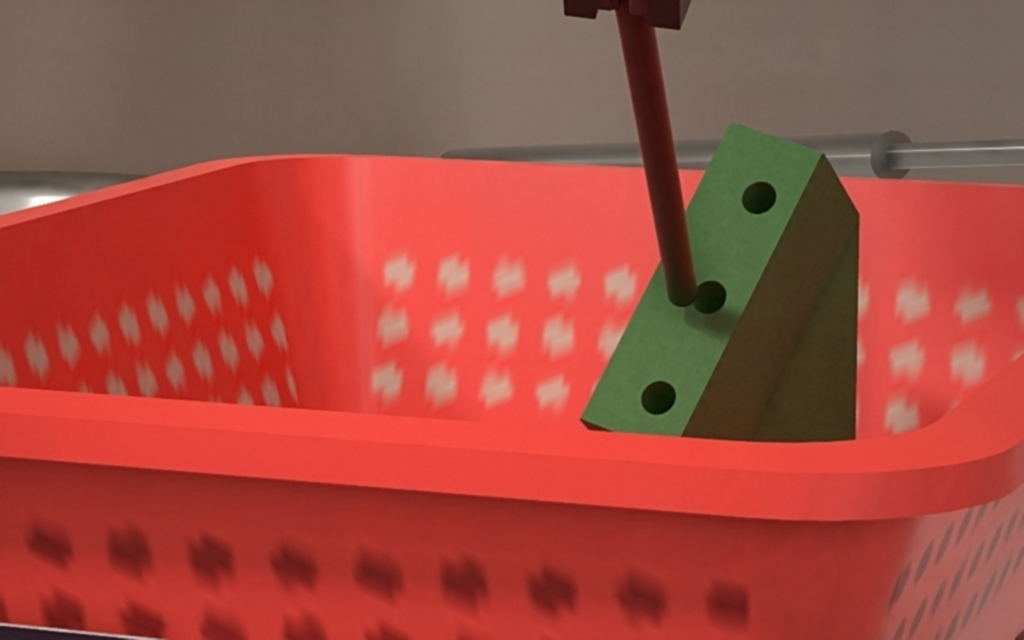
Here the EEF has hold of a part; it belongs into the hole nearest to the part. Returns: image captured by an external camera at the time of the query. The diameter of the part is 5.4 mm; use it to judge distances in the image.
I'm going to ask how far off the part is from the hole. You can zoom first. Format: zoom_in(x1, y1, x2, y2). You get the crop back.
zoom_in(580, 220, 740, 380)
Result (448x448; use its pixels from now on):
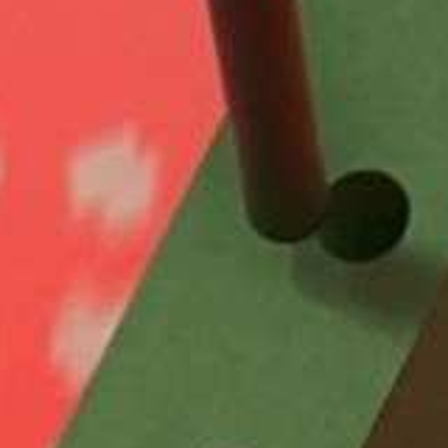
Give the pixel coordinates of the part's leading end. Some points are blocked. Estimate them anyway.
(288, 206)
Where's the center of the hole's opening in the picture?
(361, 216)
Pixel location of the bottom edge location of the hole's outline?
(362, 262)
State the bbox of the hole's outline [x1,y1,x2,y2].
[313, 169, 410, 262]
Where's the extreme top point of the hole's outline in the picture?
(360, 169)
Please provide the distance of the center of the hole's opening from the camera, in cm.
59.6 cm
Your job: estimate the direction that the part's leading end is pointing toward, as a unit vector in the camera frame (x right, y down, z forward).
[0.12, 0.41, 0.90]
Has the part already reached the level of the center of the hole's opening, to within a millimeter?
No
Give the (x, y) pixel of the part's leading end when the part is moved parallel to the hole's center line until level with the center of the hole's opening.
(314, 242)
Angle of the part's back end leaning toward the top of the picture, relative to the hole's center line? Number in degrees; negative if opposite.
+1.2
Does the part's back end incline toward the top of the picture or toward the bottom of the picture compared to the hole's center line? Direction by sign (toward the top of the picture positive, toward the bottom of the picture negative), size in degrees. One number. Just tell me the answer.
+1.2
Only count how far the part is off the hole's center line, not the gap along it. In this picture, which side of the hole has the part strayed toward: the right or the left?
It has strayed toward the left.
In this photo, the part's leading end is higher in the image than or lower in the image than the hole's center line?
Lower
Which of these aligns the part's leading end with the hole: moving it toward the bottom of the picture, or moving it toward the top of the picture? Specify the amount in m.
0.0013 m up
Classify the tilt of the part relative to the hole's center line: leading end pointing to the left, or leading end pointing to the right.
Left
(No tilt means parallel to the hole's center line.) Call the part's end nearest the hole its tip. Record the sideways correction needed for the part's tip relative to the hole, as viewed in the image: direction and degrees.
Right, 11.9°
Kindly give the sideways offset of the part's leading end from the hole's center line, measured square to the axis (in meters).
0.0034
